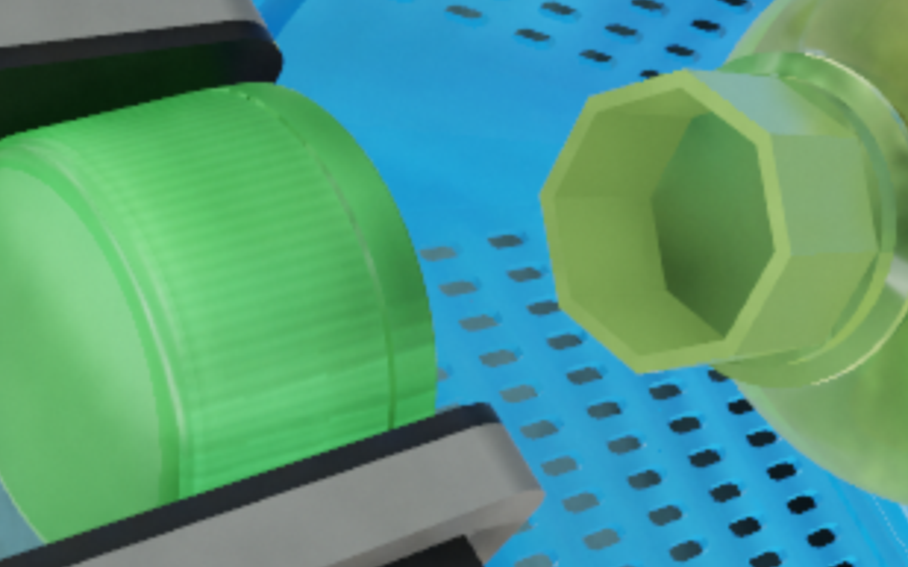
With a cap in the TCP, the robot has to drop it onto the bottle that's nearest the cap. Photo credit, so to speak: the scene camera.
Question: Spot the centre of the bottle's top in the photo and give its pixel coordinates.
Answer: (659, 224)

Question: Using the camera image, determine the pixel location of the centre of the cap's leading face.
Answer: (298, 306)

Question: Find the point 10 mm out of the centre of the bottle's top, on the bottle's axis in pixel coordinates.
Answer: (586, 226)

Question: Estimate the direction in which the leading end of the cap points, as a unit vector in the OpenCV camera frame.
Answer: [0.69, -0.25, 0.68]

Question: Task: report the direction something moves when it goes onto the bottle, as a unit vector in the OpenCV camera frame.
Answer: [0.54, -0.08, 0.83]

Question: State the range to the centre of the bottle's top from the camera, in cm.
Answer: 15.9 cm

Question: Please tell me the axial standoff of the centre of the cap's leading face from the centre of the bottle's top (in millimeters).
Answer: 35.7

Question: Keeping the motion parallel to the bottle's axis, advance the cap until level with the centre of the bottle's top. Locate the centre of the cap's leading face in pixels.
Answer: (608, 284)

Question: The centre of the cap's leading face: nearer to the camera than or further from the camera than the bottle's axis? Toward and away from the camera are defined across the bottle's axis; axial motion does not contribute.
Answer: further

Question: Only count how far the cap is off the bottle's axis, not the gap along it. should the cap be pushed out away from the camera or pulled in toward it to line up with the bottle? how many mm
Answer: pulled in toward the camera, 5.5 mm

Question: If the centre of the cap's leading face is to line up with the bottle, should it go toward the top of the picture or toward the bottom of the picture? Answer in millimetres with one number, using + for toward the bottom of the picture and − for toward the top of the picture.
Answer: -4.8

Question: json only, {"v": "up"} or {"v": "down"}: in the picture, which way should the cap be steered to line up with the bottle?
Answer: {"v": "up"}

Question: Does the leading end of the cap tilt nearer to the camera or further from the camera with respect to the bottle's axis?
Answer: nearer

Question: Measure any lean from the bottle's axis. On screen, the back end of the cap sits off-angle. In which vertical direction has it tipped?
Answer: Down

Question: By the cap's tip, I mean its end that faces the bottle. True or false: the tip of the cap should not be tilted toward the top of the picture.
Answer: True
